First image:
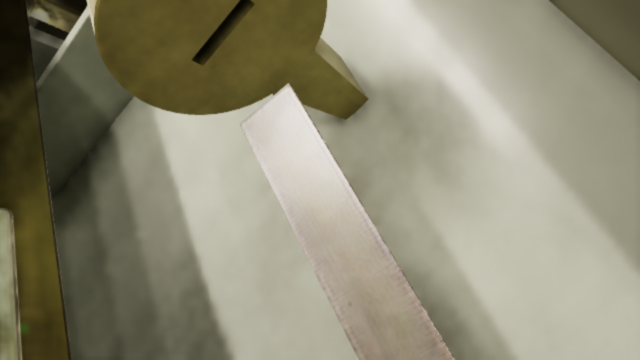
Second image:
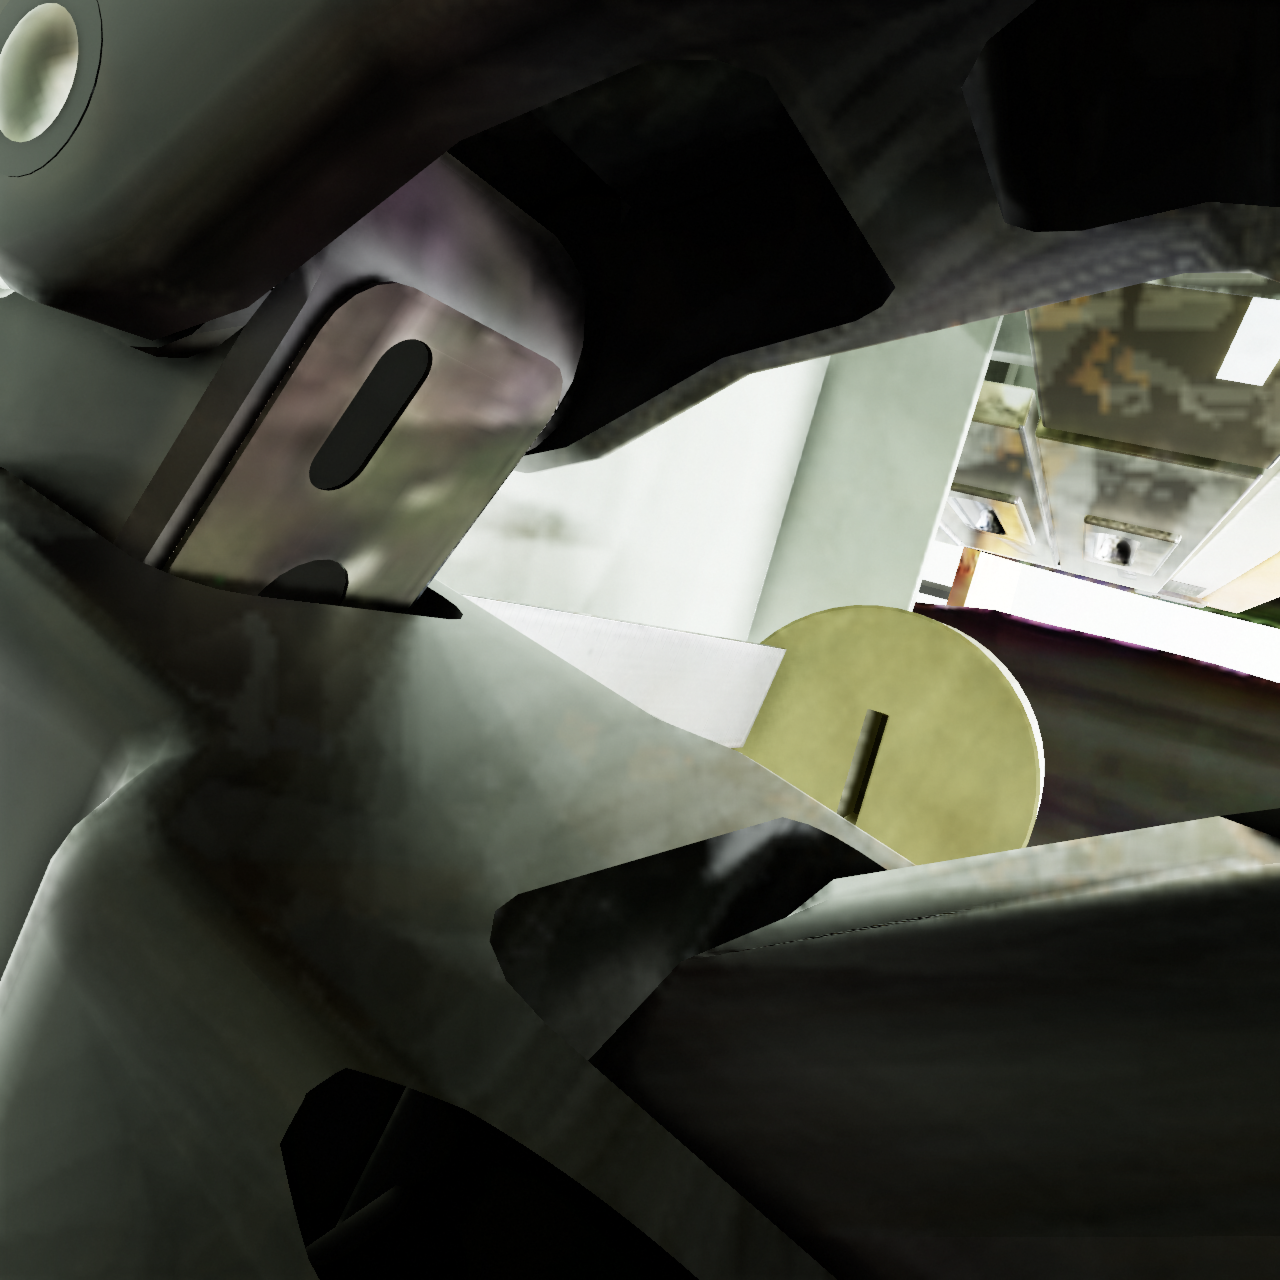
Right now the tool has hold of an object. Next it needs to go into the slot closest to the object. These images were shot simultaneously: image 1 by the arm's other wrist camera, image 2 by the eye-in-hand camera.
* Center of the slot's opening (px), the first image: [222, 32]
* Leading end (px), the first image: [264, 104]
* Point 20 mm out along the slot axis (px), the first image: [240, 70]
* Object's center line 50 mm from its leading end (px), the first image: [324, 212]
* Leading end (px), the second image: [762, 697]
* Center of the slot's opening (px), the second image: [860, 770]
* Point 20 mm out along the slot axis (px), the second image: [842, 779]
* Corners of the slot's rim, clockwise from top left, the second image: [867, 708], [888, 715], [853, 833], [832, 825]
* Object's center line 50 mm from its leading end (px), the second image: [660, 692]
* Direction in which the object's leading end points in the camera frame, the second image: [0.50, 0.07, 0.86]
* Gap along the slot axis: 14 mm
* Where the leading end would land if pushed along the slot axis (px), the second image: [779, 696]
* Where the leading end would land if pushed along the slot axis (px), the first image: [252, 79]

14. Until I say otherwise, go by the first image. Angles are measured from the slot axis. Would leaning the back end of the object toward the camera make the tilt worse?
No

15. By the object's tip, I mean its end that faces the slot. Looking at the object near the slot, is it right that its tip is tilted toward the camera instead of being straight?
Yes

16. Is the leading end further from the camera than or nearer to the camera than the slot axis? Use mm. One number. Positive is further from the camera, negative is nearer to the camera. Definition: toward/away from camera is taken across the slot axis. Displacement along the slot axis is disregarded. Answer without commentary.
26

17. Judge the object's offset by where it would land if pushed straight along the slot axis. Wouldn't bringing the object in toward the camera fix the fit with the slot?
Yes

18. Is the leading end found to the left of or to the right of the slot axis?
Right

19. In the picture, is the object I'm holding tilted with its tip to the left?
Yes

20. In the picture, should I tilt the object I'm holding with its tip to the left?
No

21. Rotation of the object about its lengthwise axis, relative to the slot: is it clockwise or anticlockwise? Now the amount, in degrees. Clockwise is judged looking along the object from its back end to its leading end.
Clockwise, 8.2°

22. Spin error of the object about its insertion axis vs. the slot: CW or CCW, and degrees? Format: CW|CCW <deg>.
CW 8.2

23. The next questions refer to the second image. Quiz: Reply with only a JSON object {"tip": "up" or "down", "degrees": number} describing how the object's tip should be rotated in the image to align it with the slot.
{"tip": "up", "degrees": 2.3}
